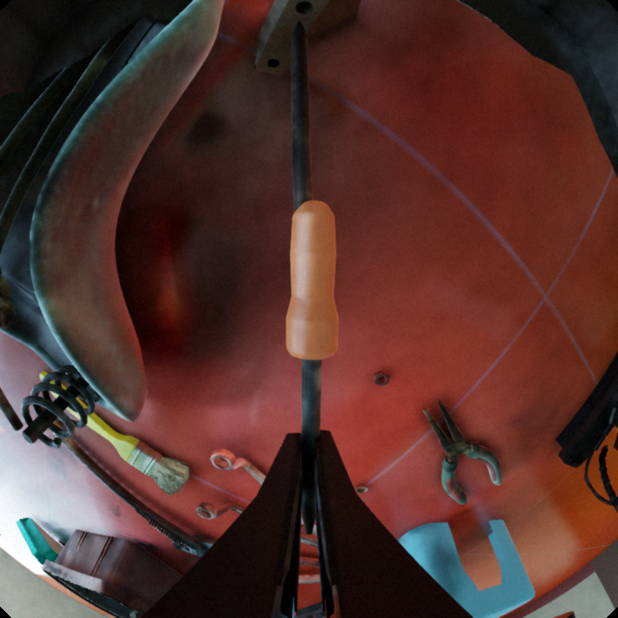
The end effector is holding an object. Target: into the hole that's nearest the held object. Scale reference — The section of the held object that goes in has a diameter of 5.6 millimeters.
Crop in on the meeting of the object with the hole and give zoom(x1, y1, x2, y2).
zoom(240, 0, 350, 110)
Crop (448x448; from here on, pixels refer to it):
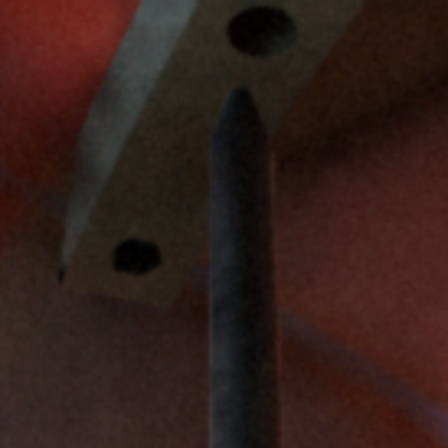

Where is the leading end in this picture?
(239, 94)

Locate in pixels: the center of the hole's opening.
(262, 32)

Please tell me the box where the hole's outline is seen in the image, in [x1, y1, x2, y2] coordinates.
[226, 6, 297, 57]

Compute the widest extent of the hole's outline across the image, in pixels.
71 px

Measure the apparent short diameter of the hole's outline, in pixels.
50 px

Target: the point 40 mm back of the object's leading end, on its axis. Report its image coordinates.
(239, 411)

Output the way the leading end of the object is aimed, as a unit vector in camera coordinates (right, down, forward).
[-0.01, -0.99, -0.11]

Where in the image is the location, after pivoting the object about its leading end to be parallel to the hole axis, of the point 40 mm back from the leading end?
(238, 370)

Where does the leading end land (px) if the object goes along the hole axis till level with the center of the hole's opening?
(240, 78)

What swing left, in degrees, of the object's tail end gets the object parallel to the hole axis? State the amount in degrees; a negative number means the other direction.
0

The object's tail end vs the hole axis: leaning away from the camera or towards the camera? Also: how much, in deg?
away, 8 degrees

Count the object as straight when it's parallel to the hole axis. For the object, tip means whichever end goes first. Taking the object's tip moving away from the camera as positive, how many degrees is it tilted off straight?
-8°

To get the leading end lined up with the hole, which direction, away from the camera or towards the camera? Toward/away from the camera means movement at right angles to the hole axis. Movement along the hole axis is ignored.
towards
